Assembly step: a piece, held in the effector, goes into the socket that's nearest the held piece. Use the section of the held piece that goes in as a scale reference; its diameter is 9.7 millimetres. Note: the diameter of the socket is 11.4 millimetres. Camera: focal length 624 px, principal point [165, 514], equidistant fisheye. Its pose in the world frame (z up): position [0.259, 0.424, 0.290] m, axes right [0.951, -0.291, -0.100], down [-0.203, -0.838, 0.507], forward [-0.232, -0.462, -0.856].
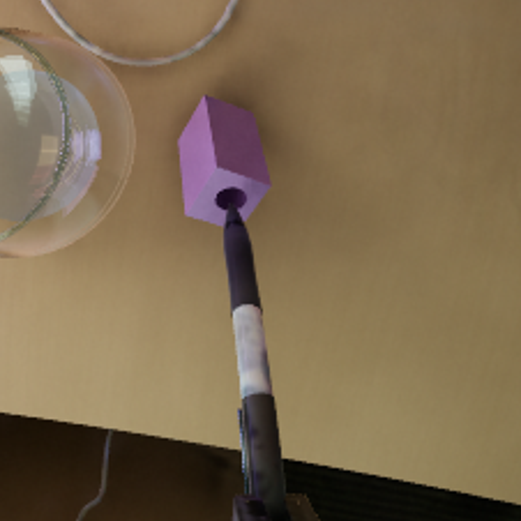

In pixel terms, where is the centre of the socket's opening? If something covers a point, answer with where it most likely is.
[231, 199]
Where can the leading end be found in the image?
[231, 203]
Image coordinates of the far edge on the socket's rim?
[232, 210]
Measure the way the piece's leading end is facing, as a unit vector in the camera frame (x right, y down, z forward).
[-0.04, -0.95, 0.32]
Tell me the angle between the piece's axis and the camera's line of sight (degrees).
43°
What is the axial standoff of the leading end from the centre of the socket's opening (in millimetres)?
2 mm
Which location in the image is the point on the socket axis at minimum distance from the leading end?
[231, 203]
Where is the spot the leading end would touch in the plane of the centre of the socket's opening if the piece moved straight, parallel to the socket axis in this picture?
[230, 200]
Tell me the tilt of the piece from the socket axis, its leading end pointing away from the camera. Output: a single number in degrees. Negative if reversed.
-2
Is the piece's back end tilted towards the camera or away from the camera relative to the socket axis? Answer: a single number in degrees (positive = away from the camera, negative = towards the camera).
2
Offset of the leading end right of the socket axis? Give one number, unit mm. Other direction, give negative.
0
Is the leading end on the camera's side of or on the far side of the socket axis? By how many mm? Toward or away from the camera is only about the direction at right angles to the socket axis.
0 mm
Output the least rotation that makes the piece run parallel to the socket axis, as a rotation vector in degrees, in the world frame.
[-2, 0, 0]
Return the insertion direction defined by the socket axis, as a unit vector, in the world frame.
[0.07, 0.62, -0.78]
